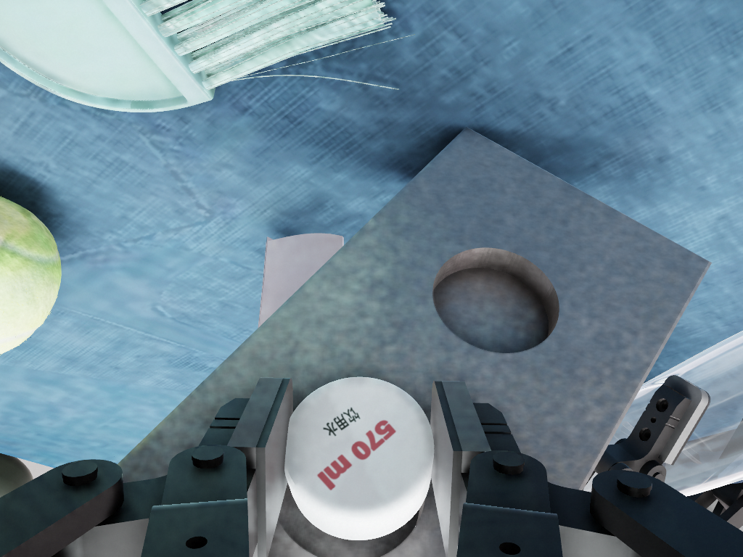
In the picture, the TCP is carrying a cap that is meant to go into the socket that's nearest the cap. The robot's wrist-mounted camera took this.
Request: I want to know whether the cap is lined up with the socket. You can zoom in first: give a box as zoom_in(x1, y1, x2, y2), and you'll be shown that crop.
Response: zoom_in(230, 267, 520, 557)
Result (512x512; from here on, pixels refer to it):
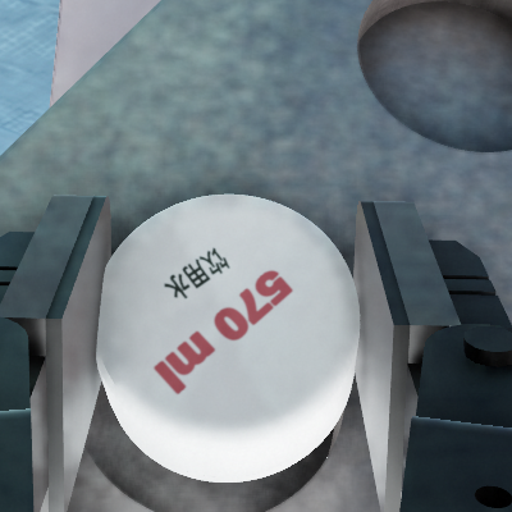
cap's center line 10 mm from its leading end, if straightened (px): (235, 331)
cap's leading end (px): (229, 360)
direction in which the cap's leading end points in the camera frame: [0.03, 0.58, 0.81]
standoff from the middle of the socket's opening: 5.7 mm
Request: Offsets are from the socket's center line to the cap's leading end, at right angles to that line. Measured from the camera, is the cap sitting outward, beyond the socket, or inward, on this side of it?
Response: Outward
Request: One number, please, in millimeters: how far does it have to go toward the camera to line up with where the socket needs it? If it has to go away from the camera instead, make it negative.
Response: +1.2 mm
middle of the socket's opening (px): (209, 380)
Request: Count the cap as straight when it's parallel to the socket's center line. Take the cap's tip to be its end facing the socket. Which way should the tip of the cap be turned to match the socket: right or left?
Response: Left
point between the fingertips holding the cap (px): (231, 290)
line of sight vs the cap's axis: 20°
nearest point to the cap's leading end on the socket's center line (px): (212, 365)
